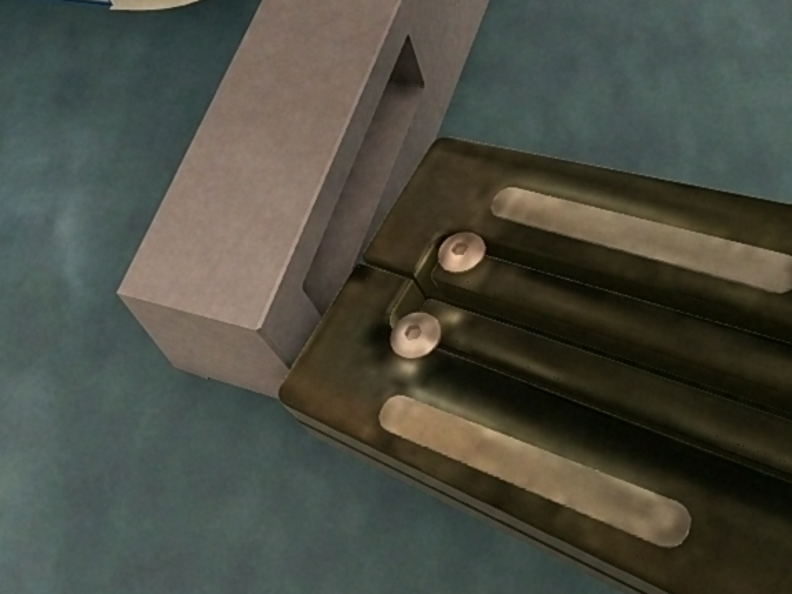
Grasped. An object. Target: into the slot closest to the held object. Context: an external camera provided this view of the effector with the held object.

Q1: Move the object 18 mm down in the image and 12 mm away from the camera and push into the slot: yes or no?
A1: No. That move goes the wrong way. Tilt the object's back end 4° up in the image and 13° away from the camera, pivoting on its leading end. Roll it 2° counterclockwise, as seen from its back end. Move the object 18 mm up in the image and 12 mm away from the camera. Then slide it straight in.
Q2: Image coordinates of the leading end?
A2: [373, 282]
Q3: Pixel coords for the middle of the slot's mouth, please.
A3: [369, 177]
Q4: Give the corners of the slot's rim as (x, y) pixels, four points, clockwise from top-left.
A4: [408, 32], [425, 86], [328, 327], [301, 287]
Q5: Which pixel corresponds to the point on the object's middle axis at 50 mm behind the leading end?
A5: [660, 379]
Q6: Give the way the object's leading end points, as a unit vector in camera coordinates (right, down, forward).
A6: [-0.72, -0.26, 0.65]
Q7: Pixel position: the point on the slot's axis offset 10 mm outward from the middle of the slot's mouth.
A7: [418, 185]
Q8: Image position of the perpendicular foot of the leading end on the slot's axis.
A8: [416, 185]
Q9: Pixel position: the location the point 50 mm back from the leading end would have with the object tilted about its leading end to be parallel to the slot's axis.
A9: [682, 350]
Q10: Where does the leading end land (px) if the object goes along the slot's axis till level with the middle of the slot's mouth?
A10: [325, 271]
